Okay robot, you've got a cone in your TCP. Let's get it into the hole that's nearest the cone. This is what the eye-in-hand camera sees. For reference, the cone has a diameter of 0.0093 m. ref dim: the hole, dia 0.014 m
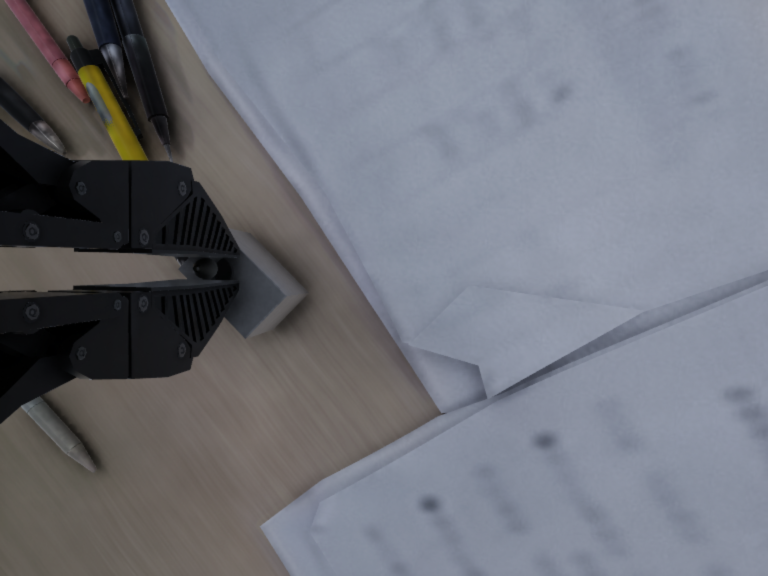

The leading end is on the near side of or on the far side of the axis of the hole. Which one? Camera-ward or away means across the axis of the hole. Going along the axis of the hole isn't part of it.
far side
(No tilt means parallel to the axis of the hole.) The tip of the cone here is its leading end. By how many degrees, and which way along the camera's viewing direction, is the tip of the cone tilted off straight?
16° away from the camera
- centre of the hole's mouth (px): (216, 272)
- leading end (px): (206, 268)
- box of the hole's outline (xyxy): [201, 256, 231, 288]
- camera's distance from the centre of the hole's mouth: 21.7 cm
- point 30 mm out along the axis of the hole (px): (179, 271)
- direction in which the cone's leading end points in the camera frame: [-0.17, -0.04, 0.98]
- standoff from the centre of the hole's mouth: 1.7 mm
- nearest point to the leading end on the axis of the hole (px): (214, 272)
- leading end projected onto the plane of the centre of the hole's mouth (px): (208, 268)
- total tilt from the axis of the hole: 16°
